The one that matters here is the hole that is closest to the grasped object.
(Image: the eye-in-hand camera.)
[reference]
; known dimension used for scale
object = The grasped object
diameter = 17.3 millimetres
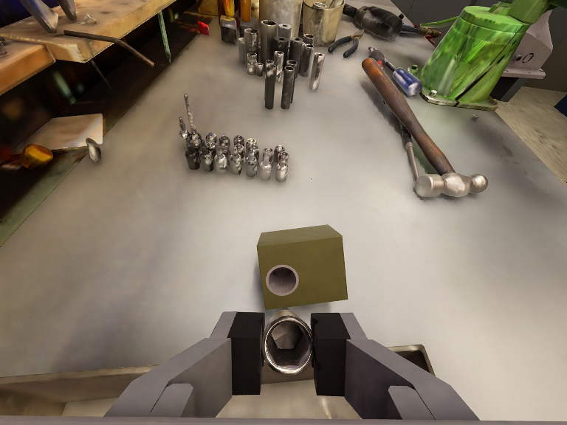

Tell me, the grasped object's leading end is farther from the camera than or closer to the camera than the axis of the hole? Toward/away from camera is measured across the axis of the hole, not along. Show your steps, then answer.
Leading end at (284, 327), hole at (282, 280)
Gap along the axis ≈ 41.4 mm
Pushed straight in, it lands at (282, 291)
Its miss has a component of 10.8 px farther from the camera
Scale that way ≈ 1.37 px/mm
Offset = 10.8 / 1.37 = 7.9 mm
Answer: farther
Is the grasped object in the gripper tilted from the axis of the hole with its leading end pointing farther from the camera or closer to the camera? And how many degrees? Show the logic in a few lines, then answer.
Leading end at (284, 327)
30 mm back along its center line: (286, 335)
If it were straight, that would be at (286, 374)
The difference has a component of 32.3 px closer to the camera
At about 2.32 px/mm, that's 32.3 / 2.32 = 13.9 mm
Its tail end leans asin(13.9 / 30) = 28° that way, so its leading end points farther from the camera
Answer: 28° farther
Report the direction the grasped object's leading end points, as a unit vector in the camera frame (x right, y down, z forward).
[-0.02, 0.36, 0.93]
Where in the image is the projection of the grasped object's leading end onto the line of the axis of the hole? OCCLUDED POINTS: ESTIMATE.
(283, 313)
